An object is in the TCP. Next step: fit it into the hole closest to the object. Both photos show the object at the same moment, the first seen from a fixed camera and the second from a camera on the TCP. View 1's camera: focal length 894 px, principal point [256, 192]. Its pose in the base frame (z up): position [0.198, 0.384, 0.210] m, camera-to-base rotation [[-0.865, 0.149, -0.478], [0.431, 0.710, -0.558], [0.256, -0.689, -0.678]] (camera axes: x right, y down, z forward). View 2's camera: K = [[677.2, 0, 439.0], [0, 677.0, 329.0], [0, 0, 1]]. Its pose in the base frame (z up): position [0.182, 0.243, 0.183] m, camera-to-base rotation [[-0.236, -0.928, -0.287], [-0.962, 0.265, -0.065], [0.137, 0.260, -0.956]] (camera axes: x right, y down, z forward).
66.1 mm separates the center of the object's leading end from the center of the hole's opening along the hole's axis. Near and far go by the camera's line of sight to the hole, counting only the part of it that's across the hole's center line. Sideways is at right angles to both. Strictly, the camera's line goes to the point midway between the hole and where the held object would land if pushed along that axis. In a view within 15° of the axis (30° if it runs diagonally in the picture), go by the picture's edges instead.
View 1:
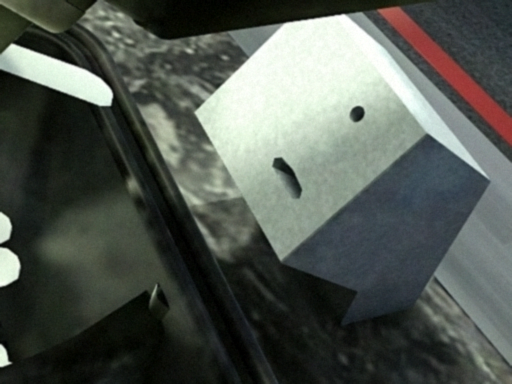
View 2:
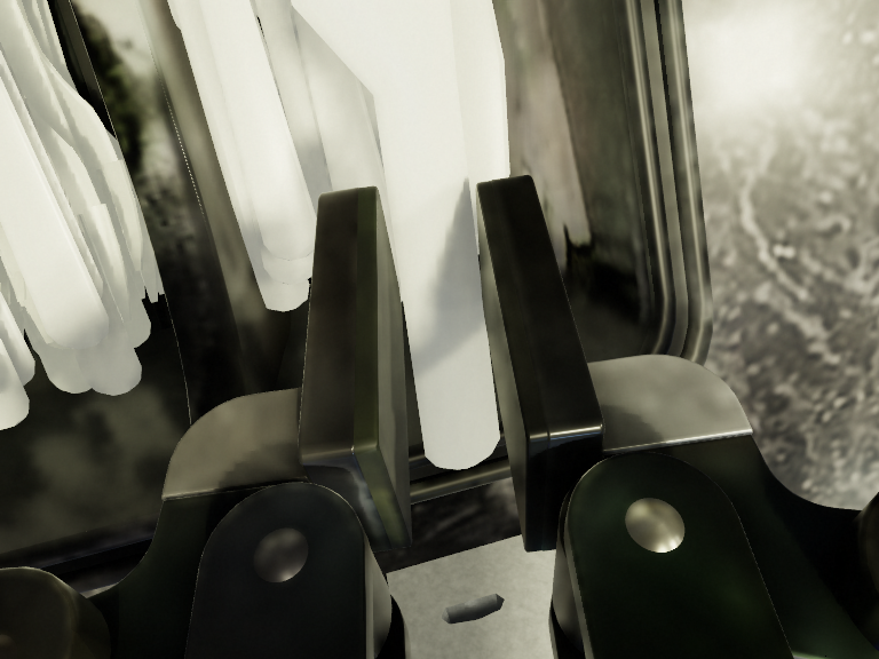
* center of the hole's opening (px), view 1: [287, 176]
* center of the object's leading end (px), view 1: [109, 92]
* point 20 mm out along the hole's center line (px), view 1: [247, 156]
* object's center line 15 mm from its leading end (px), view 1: [55, 73]
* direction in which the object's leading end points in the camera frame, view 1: [0.67, 0.19, 0.72]
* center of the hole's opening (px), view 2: [473, 610]
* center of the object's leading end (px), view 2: [466, 464]
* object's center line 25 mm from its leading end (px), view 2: [449, 367]
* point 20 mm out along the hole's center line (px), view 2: [466, 583]
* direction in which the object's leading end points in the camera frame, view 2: [0.13, 0.72, 0.68]
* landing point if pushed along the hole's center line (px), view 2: [489, 587]
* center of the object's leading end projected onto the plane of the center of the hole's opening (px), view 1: [269, 173]
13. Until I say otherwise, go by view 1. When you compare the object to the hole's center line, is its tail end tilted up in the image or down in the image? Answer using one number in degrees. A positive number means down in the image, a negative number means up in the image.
6
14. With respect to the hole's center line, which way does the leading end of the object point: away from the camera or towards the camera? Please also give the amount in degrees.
4 degrees towards
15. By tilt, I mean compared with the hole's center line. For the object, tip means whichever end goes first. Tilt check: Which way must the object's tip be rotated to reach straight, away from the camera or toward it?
The tip must be rotated 4° away from the camera.
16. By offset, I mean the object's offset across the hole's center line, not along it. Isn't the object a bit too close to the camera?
No
